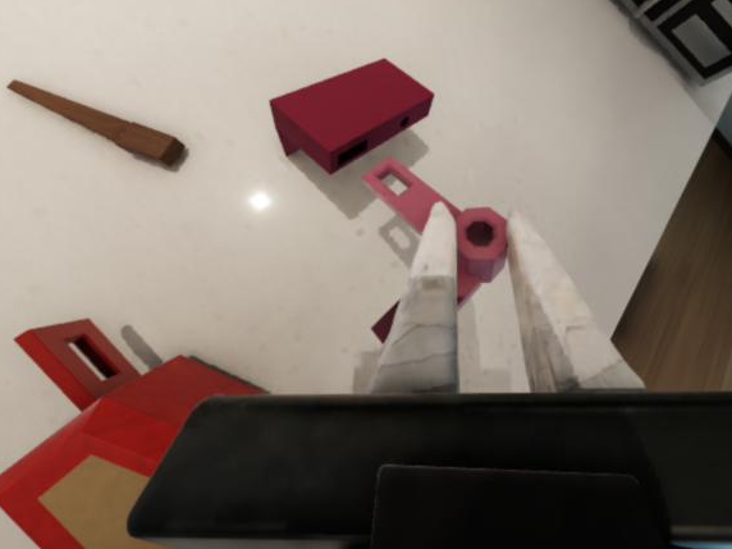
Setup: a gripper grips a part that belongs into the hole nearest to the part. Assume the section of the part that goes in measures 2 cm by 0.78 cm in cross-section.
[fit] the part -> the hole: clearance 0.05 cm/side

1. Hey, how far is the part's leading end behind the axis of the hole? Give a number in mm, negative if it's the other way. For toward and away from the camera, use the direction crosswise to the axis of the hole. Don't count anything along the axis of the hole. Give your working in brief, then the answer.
Leading end at [377, 170], hole at [353, 152]
Gap along the axis ≈ 18.4 mm
Pushed straight in, it lands at [354, 150]
Its miss has a component of 0.4 px toward the viewer
Scale that way ≈ 0.92 px/mm
Offset = 0.4 / 0.92 = 0.4 mm
=> -0.4

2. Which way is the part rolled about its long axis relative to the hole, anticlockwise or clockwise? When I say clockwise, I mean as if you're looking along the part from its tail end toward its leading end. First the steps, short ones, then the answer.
Across its leading end, its midline runs from [363, 181] to [391, 160]
Matched to the hole, that would run from [362, 178] to [392, 163]
So it's rolled about 14° anticlockwise
=> Anticlockwise

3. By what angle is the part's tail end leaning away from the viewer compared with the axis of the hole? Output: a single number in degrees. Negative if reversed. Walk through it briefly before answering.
If it were straight, the part would be seen about 66° from end-on
It's seen about 51° from end-on
Its tail end leans 66 - 51 = 15° toward the viewer, so its leading end points away from the viewer
=> -15

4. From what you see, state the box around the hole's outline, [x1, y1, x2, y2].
[338, 138, 367, 166]

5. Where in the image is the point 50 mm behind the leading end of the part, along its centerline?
[442, 225]

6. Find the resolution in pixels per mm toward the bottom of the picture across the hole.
1.8

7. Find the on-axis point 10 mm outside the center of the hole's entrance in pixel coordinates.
[366, 162]
